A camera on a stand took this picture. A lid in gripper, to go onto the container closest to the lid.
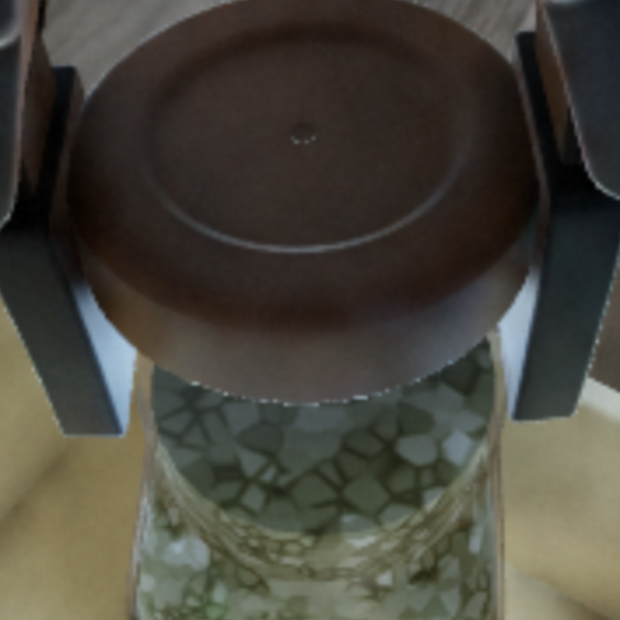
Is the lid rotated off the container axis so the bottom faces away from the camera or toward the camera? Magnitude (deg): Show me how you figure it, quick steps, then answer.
Bottom at [307, 215]
10 mm back along its center line: [303, 139]
If it were straight, that would be at [304, 144]
The difference has a component of 5.0 px away from the camera
At about 8.05 px/mm, that's 5.0 / 8.05 = 0.6 mm
Its rear end leans asin(0.6 / 10) = 3° that way, so its bottom points toward the camera
Answer: toward, 3°
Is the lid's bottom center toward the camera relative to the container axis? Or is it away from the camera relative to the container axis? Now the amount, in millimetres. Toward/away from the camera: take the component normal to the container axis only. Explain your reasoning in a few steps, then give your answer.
Bottom at [307, 215], container at [324, 369]
Gap along the axis ≈ 8.4 mm
Pushed straight on, it lands at [309, 267]
Its miss has a component of 102.1 px away from the camera
Scale that way ≈ 8.29 px/mm
Offset = 102.1 / 8.29 = 12.3 mm
Answer: away, 12.3 mm
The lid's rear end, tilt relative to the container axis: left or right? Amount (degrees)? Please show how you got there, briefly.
Bottom at [307, 215]
10 mm back along its center line: [303, 139]
If it were straight, that would be at [304, 144]
The difference has a component of 0.7 px left
At about 10.87 px/mm, that's 0.7 / 10.87 = 0.1 mm
Its rear end leans asin(0.1 / 10) = 1° that way, so its bottom points right
Answer: left, 1°
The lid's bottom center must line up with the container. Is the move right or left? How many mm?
right, 1.2 mm
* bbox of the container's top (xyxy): [136, 221, 510, 541]
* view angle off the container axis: 32°
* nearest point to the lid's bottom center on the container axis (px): [323, 319]
